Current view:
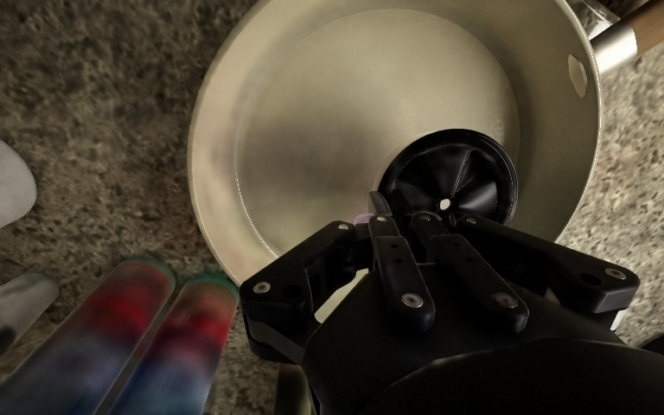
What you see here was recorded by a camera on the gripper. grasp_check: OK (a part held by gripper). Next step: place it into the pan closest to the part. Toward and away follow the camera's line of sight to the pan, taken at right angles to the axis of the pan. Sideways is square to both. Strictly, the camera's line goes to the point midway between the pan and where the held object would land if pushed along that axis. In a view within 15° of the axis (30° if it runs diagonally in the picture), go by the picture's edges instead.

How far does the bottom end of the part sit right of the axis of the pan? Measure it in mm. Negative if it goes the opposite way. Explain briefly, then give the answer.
Leading end at (431,195), pan at (396,198)
Gap along the axis ≈ 3.5 mm
Pushed straight in, it lands at (429,193)
Its miss has a component of 29.1 px right
Scale that way ≈ 1.44 px/mm
Offset = 29.1 / 1.44 = 20.2 mm
Answer: +20.2

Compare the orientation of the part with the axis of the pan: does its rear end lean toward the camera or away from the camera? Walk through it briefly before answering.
Leading end at (431,195)
20 mm back along its center line: (443,205)
If it were straight, that would be at (443,207)
The difference has a component of 2.0 px toward the camera
At about 1.31 px/mm, that's 2.0 / 1.31 = 1.5 mm
Its rear end leans asin(1.5 / 20) = 4° that way, so its leading end points away from the camera
Answer: toward

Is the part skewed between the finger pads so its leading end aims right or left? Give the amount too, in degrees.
left, 1°
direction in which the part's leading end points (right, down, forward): [-0.03, -0.36, 0.93]
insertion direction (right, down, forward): [-0.06, -0.43, 0.90]
